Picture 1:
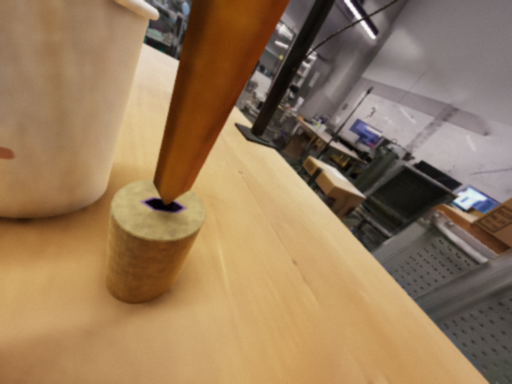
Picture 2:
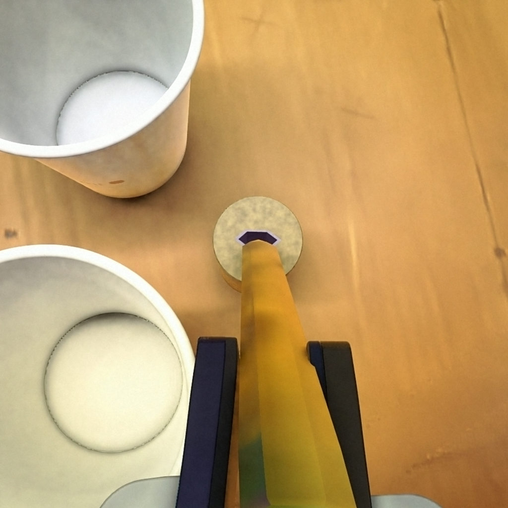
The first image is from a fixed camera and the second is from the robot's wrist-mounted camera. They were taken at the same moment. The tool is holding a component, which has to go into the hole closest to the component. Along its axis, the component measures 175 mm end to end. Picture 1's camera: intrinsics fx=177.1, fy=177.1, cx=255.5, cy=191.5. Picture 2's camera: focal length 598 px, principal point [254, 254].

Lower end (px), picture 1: [165, 204]
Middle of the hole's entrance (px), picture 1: [164, 205]
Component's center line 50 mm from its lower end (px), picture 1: [203, 105]
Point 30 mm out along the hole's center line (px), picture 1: [183, 142]
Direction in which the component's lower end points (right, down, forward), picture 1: [-0.52, 0.49, 0.70]
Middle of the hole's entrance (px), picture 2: [257, 239]
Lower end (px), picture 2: [258, 240]
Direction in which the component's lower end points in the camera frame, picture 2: [-0.02, -0.18, 0.98]
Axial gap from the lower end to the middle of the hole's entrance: 0.5 mm
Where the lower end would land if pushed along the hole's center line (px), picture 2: [258, 240]
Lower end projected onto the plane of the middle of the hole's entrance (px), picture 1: [165, 205]
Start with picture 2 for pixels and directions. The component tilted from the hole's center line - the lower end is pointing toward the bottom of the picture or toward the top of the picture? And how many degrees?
Up, 19°
